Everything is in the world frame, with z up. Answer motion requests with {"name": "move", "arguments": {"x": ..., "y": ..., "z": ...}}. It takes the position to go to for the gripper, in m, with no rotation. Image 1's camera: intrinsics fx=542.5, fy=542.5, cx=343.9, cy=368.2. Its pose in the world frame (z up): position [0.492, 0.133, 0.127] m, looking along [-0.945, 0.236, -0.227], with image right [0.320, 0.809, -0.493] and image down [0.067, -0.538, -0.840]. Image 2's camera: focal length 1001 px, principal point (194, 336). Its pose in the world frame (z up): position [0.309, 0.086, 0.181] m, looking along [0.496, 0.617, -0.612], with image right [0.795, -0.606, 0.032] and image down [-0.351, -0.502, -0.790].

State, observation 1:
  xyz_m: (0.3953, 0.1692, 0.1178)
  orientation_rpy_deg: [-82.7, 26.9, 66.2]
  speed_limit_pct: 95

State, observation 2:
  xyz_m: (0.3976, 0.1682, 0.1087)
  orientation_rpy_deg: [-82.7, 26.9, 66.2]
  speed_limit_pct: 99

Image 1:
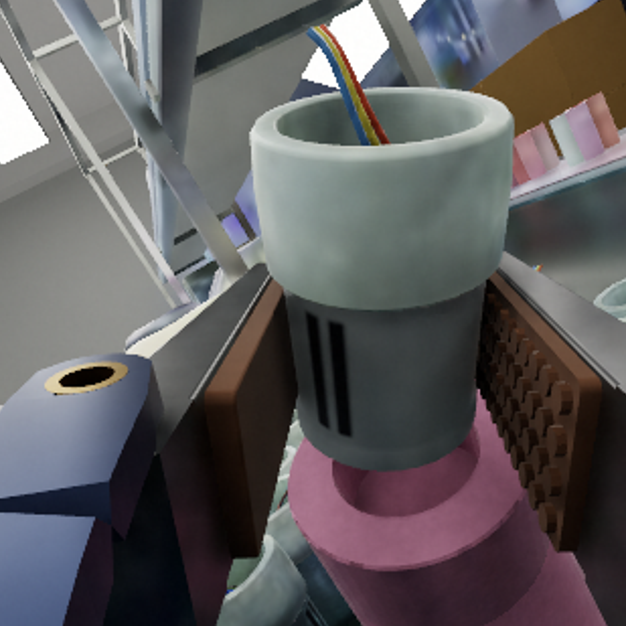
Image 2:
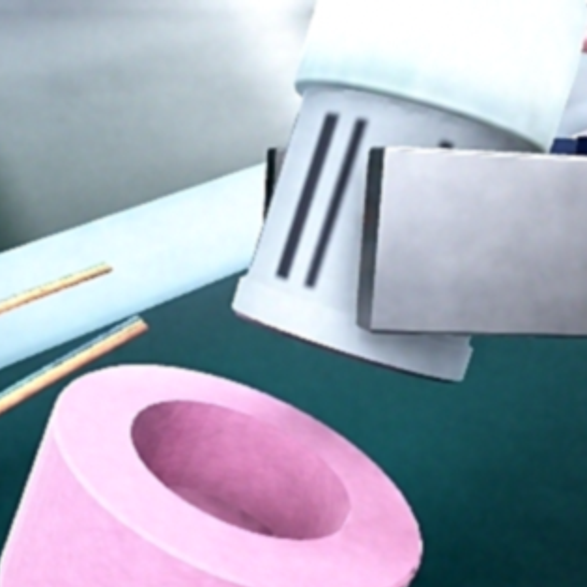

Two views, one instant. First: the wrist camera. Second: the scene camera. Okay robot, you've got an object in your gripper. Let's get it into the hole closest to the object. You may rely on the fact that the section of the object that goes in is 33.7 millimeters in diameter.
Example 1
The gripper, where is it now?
(0.3976, 0.1682, 0.1087)

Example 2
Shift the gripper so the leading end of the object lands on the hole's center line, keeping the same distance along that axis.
{"name": "move", "arguments": {"x": 0.3909, "y": 0.1708, "z": 0.1116}}

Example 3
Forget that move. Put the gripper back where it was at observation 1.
{"name": "move", "arguments": {"x": 0.3953, "y": 0.1692, "z": 0.1178}}
